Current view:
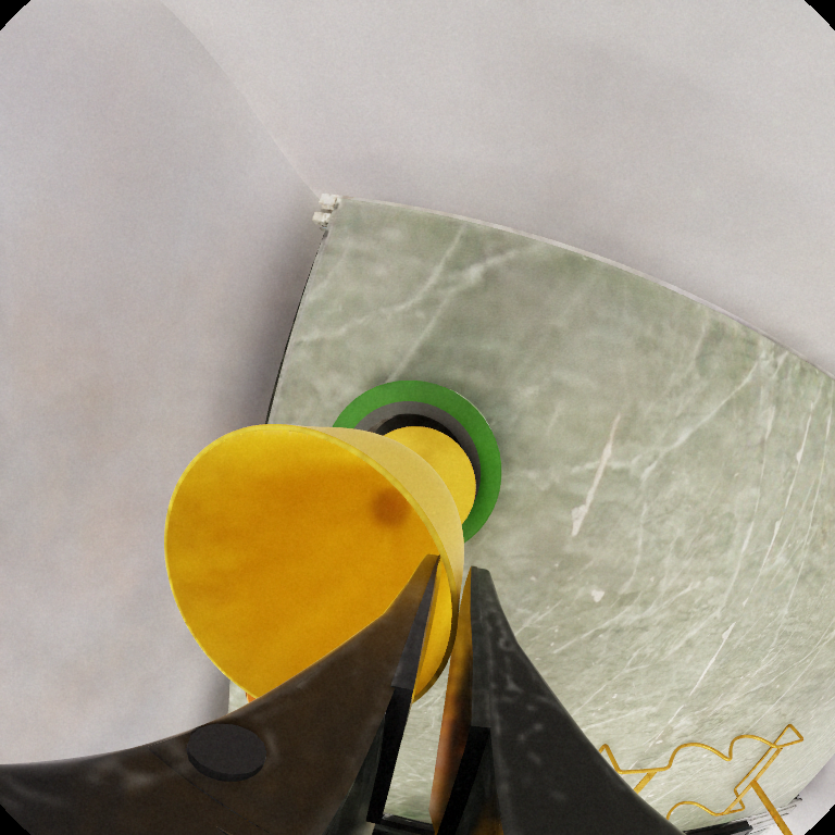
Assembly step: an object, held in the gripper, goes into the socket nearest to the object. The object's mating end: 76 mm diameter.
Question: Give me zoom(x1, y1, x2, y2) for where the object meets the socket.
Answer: zoom(210, 330, 590, 710)
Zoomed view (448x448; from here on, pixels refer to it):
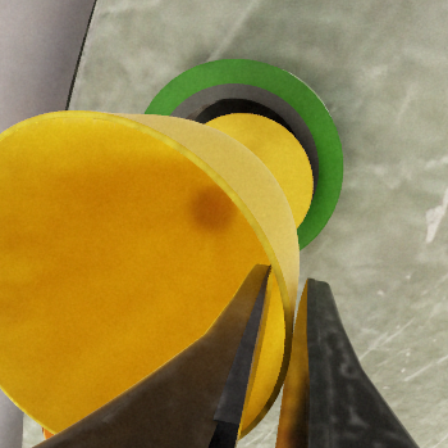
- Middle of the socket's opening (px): (233, 168)
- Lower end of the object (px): (242, 183)
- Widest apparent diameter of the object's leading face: 140 px
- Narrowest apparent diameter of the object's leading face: 134 px
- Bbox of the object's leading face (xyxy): [176, 113, 312, 250]
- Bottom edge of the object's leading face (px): (241, 250)
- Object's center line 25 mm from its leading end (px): (232, 192)
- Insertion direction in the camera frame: [0.15, -0.05, 0.99]
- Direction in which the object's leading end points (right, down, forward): [0.19, 0.00, 0.98]
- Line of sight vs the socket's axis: 15°
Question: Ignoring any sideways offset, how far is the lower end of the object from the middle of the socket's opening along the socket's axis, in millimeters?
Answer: Can't tell exactly from nearly end-on: about 1 to 28 mm. A side view would settle it.
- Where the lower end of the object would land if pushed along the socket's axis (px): (245, 179)
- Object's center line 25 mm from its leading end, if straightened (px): (234, 194)
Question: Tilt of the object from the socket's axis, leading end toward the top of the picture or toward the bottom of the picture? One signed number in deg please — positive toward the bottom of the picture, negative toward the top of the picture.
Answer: 3
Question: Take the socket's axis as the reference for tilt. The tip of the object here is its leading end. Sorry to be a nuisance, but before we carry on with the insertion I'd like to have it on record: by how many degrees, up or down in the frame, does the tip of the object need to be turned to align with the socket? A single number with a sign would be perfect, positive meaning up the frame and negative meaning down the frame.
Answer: +3°
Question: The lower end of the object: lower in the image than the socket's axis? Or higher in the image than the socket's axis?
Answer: Lower
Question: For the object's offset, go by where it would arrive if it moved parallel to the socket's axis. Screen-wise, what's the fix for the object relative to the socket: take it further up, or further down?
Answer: Take it further up on the screen.
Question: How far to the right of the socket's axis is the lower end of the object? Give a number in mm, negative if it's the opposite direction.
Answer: 6.7
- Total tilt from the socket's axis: 4°
